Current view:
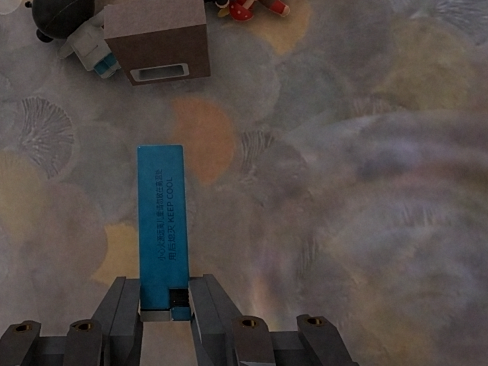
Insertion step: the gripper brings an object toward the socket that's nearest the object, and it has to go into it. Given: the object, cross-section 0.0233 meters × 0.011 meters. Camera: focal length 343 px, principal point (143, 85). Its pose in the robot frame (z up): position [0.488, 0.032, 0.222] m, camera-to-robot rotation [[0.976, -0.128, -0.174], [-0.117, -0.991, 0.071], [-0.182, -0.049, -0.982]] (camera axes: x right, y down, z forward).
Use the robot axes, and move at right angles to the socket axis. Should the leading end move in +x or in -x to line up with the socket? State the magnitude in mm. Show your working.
Move right ≈ 2.4 mm, along [0.99, -0.06, -0.14]
Move away from the camera ≈ -11.9 mm, along [-0.15, -0.35, -0.93]
x: 2.4 × 0.99 + -11.9 × -0.15 = 4.2 mm
Final answer: +x, 4.2 mm
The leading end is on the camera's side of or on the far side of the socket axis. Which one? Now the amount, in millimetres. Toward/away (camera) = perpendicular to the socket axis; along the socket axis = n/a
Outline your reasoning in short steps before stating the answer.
Leading end at (159, 145), socket at (160, 72)
Gap along the axis ≈ 35.6 mm
Pushed straight in, it lands at (156, 82)
Its miss has a component of 9.4 px away from the camera
Scale that way ≈ 0.79 px/mm
Offset = 9.4 / 0.79 = 11.9 mm
Final answer: Far side, 11.9 mm
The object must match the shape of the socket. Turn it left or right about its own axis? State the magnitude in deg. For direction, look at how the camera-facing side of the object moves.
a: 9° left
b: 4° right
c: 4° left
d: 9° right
a
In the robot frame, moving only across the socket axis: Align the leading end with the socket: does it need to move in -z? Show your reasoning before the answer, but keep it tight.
Move right ≈ 2.4 mm, along [0.99, -0.06, -0.14]
Move away from the camera ≈ -11.9 mm, along [-0.15, -0.35, -0.93]
z: 2.4 × -0.14 + -11.9 × -0.93 = 10.7 mm
Final answer: No
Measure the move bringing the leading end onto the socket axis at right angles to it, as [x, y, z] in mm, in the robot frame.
[4.1, 3.9, 10.7]
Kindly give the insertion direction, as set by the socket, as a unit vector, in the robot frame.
[0.01, 0.94, -0.35]
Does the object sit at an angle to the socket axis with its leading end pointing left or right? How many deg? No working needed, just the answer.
Right, 1°
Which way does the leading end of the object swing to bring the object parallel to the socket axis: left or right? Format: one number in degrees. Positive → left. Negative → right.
+1
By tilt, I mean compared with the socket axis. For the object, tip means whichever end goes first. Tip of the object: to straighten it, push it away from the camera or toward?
Away
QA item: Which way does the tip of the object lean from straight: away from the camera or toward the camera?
The tip leans 12° toward the camera.
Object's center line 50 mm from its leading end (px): (163, 250)
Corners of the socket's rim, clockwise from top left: (134, 70), (182, 64), (184, 74), (139, 80)
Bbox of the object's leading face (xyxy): [136, 144, 183, 146]
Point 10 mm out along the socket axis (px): (161, 90)
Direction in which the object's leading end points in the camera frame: [-0.03, -0.98, 0.21]
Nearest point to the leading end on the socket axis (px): (164, 138)
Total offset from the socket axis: 12.1 mm
